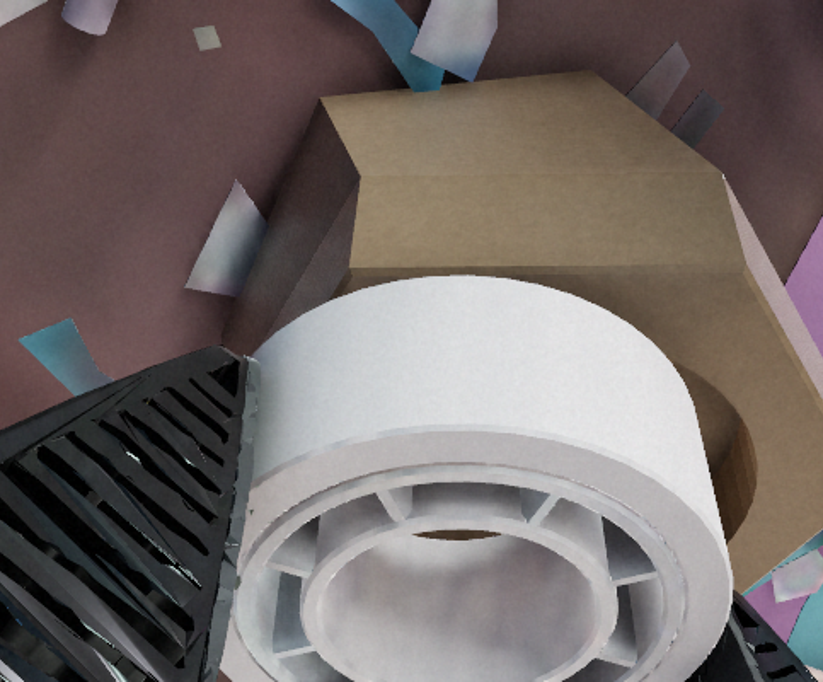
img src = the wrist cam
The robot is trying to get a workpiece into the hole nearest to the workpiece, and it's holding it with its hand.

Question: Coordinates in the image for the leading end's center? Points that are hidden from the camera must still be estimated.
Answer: (456, 461)

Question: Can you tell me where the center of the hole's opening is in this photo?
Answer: (537, 492)

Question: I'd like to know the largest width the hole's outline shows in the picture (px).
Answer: 434

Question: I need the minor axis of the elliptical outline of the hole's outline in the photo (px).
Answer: 283

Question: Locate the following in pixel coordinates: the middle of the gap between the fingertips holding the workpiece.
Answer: (465, 461)

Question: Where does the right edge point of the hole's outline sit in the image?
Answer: (755, 490)

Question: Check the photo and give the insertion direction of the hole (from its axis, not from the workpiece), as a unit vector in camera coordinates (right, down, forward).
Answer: [0.03, -0.68, 0.74]

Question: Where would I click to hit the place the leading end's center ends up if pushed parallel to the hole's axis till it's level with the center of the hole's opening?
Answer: (458, 355)

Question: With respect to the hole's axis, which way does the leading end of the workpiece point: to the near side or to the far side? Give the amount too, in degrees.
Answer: 1° to the far side

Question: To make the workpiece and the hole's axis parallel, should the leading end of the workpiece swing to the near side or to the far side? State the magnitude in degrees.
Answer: 1° to the near side

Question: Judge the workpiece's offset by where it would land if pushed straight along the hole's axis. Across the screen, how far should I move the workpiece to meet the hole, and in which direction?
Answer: 9.6 mm to the right

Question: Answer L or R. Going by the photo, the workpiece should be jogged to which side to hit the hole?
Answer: R

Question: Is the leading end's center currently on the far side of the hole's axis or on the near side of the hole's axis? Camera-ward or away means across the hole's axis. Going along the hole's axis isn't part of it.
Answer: Near side

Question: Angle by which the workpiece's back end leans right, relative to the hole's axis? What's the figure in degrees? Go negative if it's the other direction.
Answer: 1

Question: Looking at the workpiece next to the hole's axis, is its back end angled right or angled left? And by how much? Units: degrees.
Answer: 1° right
